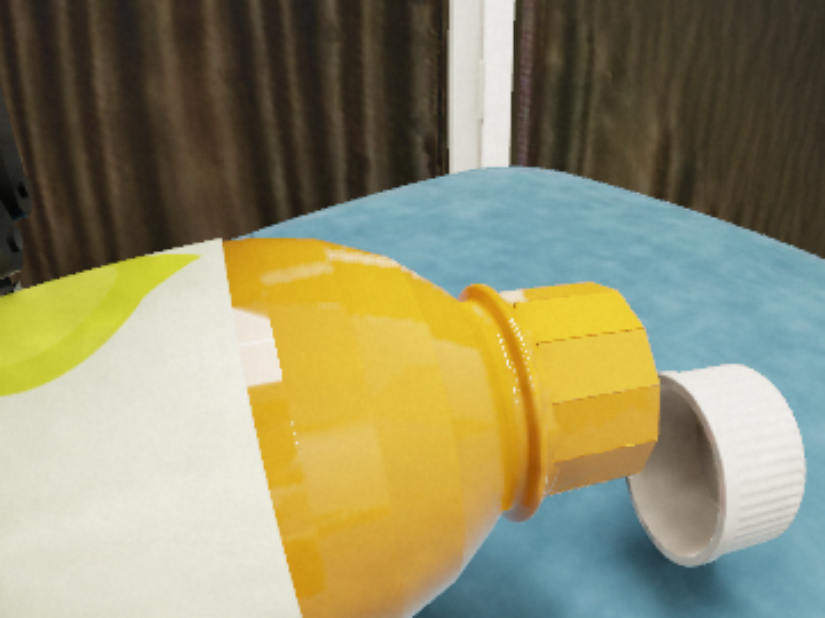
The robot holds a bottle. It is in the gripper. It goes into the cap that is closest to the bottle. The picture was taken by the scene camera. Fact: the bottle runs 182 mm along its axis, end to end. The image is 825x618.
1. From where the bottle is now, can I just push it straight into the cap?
Not yet. Move the bottle 19 mm toward the bottom of the picture and 16 mm to the far side. Then push it straight in.

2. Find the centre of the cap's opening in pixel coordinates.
(667, 471)

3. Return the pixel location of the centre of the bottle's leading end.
(604, 381)

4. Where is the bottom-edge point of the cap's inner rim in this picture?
(683, 557)

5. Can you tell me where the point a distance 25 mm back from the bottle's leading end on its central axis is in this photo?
(471, 406)

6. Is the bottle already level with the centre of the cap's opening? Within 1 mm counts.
No

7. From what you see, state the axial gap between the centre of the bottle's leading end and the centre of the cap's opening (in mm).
18

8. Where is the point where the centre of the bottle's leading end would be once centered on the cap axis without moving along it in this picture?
(591, 489)

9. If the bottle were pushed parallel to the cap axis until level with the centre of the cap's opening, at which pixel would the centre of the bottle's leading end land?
(688, 367)
